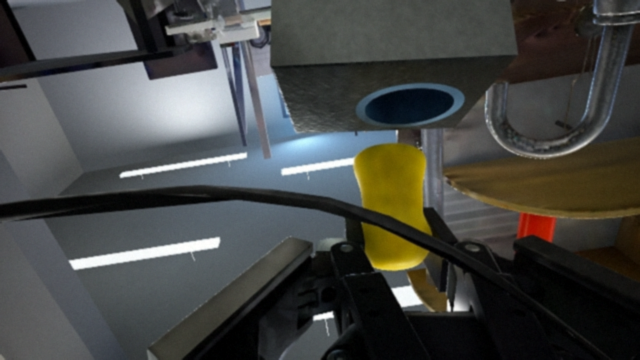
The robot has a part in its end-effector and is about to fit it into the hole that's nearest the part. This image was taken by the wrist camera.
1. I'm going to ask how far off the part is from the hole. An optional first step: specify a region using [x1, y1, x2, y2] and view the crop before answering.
[220, 0, 490, 270]
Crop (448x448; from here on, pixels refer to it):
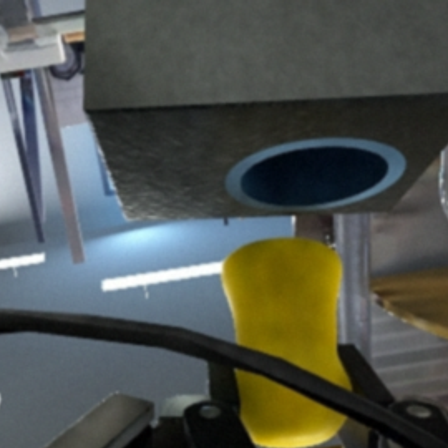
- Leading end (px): (278, 261)
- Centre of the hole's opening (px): (311, 179)
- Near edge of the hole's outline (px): (312, 146)
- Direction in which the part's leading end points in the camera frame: [0.01, -0.93, 0.37]
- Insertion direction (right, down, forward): [-0.01, -0.98, 0.22]
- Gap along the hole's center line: 11.4 mm
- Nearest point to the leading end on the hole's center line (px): (314, 224)
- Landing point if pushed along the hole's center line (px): (276, 223)
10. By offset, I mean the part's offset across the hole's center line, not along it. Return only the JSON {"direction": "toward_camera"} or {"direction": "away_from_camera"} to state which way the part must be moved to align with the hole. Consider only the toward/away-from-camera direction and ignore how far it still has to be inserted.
{"direction": "toward_camera"}
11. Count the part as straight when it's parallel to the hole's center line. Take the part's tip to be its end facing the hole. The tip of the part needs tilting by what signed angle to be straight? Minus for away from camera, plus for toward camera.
+9.2°
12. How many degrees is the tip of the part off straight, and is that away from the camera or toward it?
9.2°, away from the camera
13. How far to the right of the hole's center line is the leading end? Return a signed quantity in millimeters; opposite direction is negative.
-9.6
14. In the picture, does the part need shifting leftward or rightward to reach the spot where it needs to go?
It needs shifting rightward.
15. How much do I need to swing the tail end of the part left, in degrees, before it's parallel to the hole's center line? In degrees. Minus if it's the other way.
+1.0
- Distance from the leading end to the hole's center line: 30.7 mm
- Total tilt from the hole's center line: 9.2 deg
